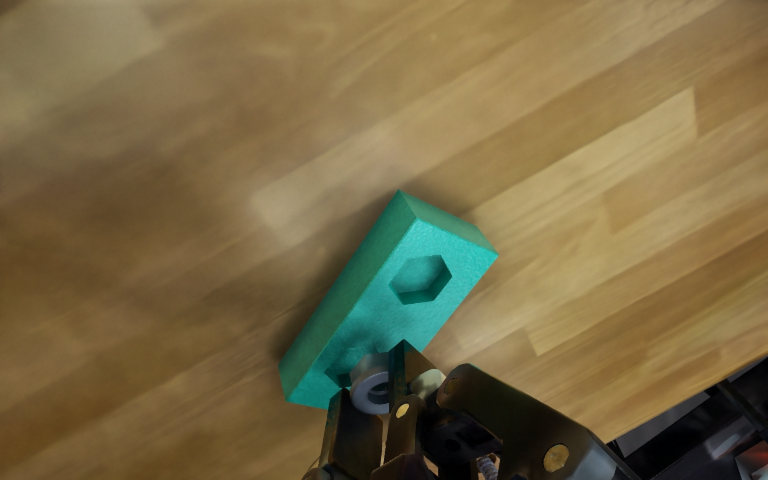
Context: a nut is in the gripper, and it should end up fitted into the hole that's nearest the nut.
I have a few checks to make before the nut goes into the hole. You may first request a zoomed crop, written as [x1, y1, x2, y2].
[290, 280, 440, 430]
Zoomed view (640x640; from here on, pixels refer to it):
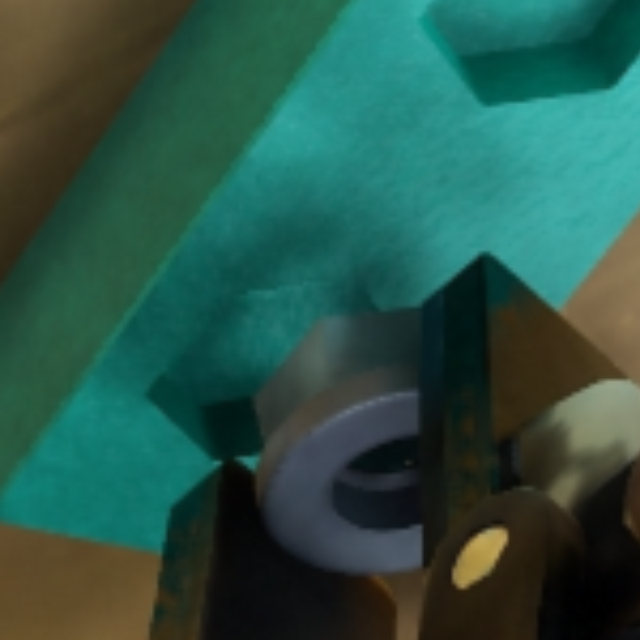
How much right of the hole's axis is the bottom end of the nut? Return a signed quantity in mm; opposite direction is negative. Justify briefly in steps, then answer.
Leading end at (370, 380), hole at (280, 371)
Gap along the axis ≈ 7.8 mm
Pushed straight in, it lands at (345, 318)
Its miss has a component of 80.2 px right
Scale that way ≈ 10.99 px/mm
Offset = 80.2 / 10.99 = 7.3 mm
So: 7.3
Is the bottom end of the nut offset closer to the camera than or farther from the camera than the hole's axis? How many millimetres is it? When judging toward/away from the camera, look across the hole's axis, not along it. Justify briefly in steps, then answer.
Leading end at (370, 380), hole at (280, 371)
Gap along the axis ≈ 7.8 mm
Pushed straight in, it lands at (345, 318)
Its miss has a component of 25.0 px closer to the camera
Scale that way ≈ 7.29 px/mm
Offset = 25.0 / 7.29 = 3.4 mm
So: closer, 3.4 mm
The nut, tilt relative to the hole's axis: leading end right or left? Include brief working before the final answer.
Leading end at (370, 380)
10 mm back along its center line: (395, 469)
If it were straight, that would be at (403, 466)
The difference has a component of 8.9 px left
At about 11.74 px/mm, that's 8.9 / 11.74 = 0.8 mm
Its rear end leans asin(0.8 / 10) = 5° that way, so its leading end points right
So: right
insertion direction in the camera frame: [-0.30, -0.55, 0.78]
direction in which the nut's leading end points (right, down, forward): [-0.22, -0.58, 0.79]
